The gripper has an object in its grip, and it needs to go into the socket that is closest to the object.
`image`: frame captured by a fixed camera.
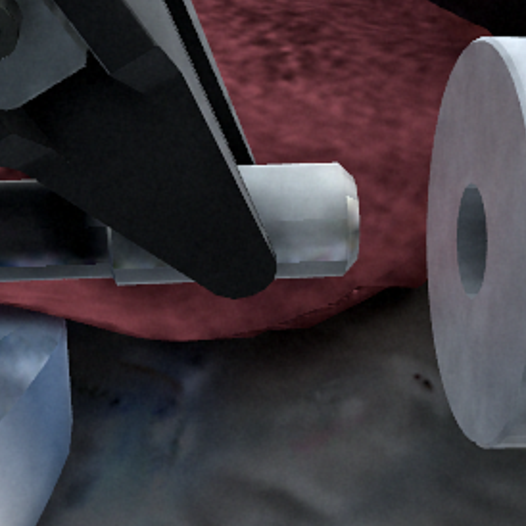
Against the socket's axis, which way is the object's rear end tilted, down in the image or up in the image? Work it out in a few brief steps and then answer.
Leading end at (353,218)
30 mm back along its center line: (87,228)
If it were straight, that would be at (86,217)
The difference has a component of 11.1 px down in the image
At about 8.97 px/mm, that's 11.1 / 8.97 = 1.2 mm
Its rear end leans asin(1.2 / 30) = 2° that way, so its leading end points up in the image
Answer: down
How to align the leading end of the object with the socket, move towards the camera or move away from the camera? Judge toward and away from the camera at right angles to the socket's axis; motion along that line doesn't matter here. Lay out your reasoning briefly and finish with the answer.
Leading end at (353,218), socket at (471,240)
Gap along the axis ≈ 14.5 mm
Pushed straight in, it lands at (476,219)
Its miss has a component of 5.2 px towards the camera
Scale that way ≈ 2.28 px/mm
Offset = 5.2 / 2.28 = 2.3 mm
Answer: away
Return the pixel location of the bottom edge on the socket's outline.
(471,299)
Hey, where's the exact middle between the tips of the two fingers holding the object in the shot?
(260,262)
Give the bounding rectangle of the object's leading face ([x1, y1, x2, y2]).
[345, 162, 361, 275]
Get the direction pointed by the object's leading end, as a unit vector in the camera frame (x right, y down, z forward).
[0.99, -0.03, 0.10]
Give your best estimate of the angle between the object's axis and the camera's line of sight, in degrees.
82°
